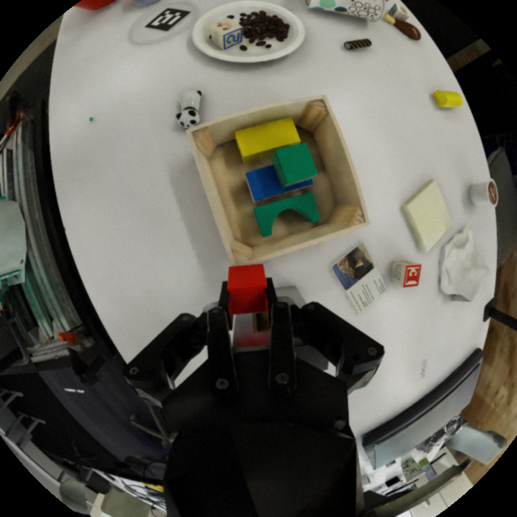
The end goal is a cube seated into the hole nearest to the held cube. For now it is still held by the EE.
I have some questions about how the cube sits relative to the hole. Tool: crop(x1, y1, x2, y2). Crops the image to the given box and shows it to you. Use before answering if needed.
crop(180, 220, 320, 360)
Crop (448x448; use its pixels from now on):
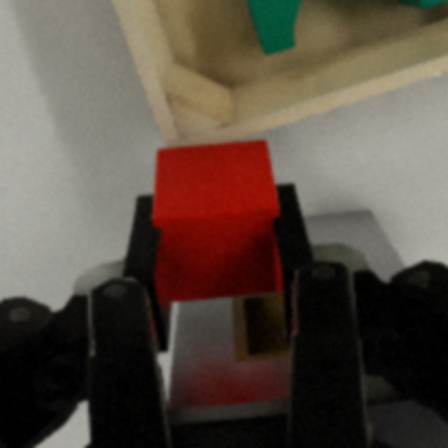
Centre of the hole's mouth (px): [301, 318]
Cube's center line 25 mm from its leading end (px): [214, 185]
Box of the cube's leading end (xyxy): [167, 220, 283, 304]
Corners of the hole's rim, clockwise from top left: [241, 298], [348, 286], [370, 340], [245, 355]
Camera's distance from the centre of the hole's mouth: 18.3 cm
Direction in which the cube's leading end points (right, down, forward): [0.05, 0.86, 0.51]
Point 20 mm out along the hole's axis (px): [296, 249]
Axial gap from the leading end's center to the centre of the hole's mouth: 14 mm
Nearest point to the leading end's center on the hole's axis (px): [298, 270]
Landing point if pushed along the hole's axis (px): [227, 305]
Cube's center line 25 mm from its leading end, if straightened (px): [212, 172]

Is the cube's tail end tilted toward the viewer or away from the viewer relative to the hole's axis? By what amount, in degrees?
Toward, 19°

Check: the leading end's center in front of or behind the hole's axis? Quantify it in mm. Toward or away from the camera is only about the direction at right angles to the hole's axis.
Behind, 12 mm

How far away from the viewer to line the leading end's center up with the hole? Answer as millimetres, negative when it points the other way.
-12

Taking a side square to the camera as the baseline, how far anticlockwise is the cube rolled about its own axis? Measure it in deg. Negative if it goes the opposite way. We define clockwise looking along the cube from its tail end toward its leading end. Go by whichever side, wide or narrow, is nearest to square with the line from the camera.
-1

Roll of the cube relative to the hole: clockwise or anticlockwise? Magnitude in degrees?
Anticlockwise, 1°

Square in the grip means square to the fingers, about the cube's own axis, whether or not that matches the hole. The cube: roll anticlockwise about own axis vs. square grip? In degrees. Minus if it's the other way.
0
